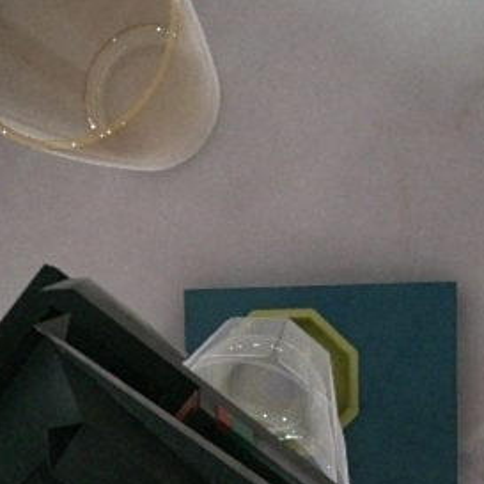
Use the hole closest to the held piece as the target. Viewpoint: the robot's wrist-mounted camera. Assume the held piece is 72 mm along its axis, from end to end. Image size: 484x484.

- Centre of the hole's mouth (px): (284,383)
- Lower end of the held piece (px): (264,378)
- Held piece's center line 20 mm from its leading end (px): (254,407)
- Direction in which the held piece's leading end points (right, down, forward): [0.15, -0.43, 0.89]
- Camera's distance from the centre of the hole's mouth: 25.3 cm
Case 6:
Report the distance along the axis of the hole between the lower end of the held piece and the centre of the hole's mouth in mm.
Unclear from nearly end-on: about 10 to 37 mm. A side view would help.
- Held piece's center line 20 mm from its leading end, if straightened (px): (252,385)
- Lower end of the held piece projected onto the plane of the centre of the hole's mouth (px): (278,371)
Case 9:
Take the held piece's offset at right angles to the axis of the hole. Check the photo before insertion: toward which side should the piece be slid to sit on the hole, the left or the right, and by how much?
The right, 2 mm
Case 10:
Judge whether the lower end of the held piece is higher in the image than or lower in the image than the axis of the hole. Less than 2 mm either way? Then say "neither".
Higher
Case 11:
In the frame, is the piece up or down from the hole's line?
It's up from the line in the frame.
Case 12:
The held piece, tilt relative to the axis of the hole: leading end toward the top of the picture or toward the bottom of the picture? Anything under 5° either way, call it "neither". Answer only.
Up
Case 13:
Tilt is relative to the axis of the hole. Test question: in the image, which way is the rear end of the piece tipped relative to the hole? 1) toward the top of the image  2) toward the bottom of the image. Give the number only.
2
